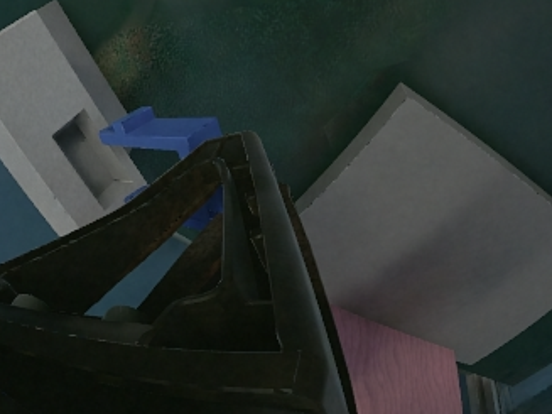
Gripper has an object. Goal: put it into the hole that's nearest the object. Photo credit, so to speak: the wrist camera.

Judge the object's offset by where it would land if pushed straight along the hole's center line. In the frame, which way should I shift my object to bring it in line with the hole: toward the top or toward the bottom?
top

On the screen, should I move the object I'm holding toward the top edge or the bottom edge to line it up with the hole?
top

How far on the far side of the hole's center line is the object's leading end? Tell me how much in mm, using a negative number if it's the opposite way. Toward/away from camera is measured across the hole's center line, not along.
+10.9

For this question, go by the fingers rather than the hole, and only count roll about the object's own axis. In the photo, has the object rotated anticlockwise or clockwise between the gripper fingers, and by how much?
It has rotated 13° clockwise between the fingers.

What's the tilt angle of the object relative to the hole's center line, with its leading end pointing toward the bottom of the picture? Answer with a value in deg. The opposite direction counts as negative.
-4

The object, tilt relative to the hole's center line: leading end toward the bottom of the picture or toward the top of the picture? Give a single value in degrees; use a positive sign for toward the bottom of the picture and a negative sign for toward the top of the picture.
-4

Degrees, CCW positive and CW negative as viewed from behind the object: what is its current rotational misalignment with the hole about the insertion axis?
-13°

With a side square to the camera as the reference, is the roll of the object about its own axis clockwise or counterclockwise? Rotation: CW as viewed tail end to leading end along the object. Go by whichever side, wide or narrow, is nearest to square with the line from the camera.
counterclockwise

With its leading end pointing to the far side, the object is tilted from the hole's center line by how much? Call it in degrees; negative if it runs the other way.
0

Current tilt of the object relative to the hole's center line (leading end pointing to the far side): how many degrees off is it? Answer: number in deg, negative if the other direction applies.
0
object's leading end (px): (123, 164)
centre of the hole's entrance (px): (94, 160)
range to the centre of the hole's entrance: 14.6 cm
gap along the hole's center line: 1.5 mm
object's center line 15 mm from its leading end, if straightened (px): (151, 165)
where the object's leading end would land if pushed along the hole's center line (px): (120, 164)
